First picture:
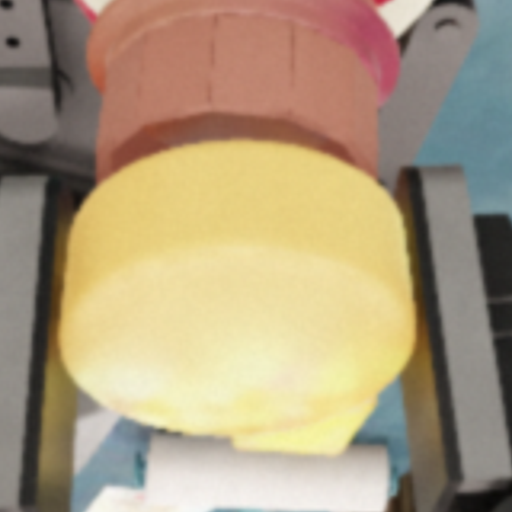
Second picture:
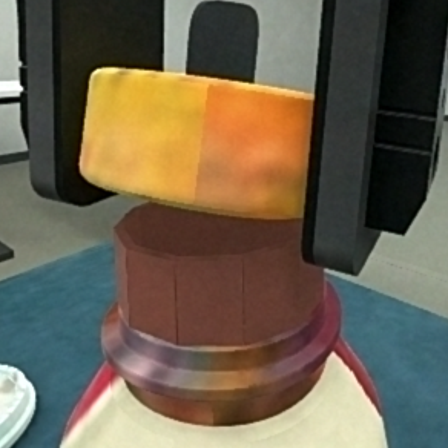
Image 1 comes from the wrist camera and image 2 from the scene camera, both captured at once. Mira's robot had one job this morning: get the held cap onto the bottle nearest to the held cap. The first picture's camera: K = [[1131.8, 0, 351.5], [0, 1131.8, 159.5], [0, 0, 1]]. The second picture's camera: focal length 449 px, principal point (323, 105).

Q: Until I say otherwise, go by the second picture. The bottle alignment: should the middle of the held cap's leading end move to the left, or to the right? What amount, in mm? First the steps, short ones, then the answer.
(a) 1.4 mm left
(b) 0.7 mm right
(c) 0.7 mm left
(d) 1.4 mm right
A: Leading end at (218, 188), bottle at (224, 213)
Gap along the axis ≈ 5.2 mm
Pushed straight on, it lands at (219, 220)
Its miss has a component of 4.5 px to the left
Scale that way ≈ 6.37 px/mm
Offset = 4.5 / 6.37 = 0.7 mm
Final answer: b
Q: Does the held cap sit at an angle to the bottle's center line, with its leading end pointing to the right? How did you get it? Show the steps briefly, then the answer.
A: Leading end at (218, 188)
10 mm back along its center line: (226, 125)
If it were straight, that would be at (216, 125)
The difference has a component of 10.5 px to the right
At about 6.6 px/mm, that's 10.5 / 6.6 = 1.6 mm
Its rear end leans asin(1.6 / 10) = 9° that way, so its leading end points to the left
Final answer: no
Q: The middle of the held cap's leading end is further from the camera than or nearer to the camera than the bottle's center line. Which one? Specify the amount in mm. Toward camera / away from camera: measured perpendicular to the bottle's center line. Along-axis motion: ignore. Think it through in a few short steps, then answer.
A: The second picture: leading end at (218, 188), bottle at (224, 213)
The first picture: leading end at (241, 235), bottle at (236, 185)
Let g be the gap along the axis, d the offset away from the second picture's camera, and s the offset to the right in the second picture
s ≈ -0.7 mm
In the second picture it looks 3.9 mm out along the axis: 0.94 g + 0.34 d = 3.9
In the first picture it looks 5.9 mm out along the axis: 0.87 g - 0.4 d - 0.28 s = 5.9
Solving: g = 5.2 mm, d = -2.9 mm
Final answer: 2.9 mm nearer
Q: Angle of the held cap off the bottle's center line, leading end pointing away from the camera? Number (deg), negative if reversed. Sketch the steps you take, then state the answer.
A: Leading end at (218, 188)
10 mm back along its center line: (226, 125)
If it were straight, that would be at (216, 125)
The difference has a component of 0.9 px further from the camera
At about 1.03 px/mm, that's 0.9 / 1.03 = 0.9 mm
Its rear end leans asin(0.9 / 10) = 5° that way, so its leading end points nearer to the camera
Final answer: -5
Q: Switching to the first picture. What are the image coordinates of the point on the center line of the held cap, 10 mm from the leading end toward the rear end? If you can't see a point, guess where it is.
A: (243, 308)
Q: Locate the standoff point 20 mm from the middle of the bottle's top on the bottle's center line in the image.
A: (223, 345)
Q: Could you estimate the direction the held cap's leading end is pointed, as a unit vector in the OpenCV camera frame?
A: [-0.08, -0.77, 0.64]
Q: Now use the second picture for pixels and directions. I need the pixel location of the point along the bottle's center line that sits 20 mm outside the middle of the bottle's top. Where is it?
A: (219, 93)
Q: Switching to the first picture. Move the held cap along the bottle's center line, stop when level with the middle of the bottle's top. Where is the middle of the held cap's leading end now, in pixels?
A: (244, 197)
